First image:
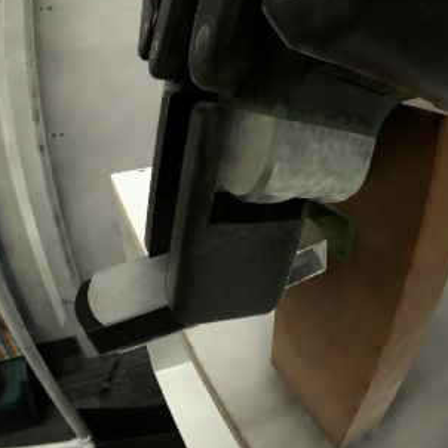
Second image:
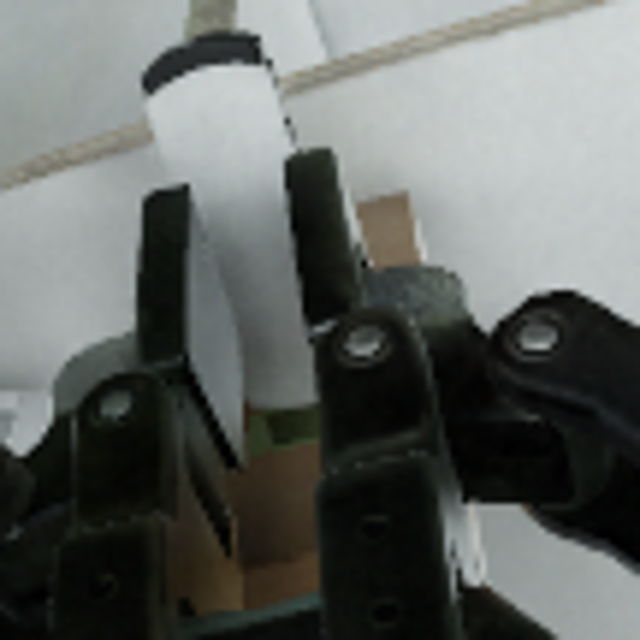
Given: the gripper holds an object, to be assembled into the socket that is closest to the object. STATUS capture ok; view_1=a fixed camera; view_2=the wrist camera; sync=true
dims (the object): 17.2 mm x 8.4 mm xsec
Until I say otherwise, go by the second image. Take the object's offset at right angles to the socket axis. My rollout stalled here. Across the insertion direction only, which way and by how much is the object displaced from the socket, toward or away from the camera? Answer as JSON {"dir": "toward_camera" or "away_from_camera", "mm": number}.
{"dir": "away_from_camera", "mm": 1.8}
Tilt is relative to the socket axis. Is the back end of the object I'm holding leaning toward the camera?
No.
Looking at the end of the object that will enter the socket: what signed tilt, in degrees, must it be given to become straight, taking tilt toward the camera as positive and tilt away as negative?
-6.9°
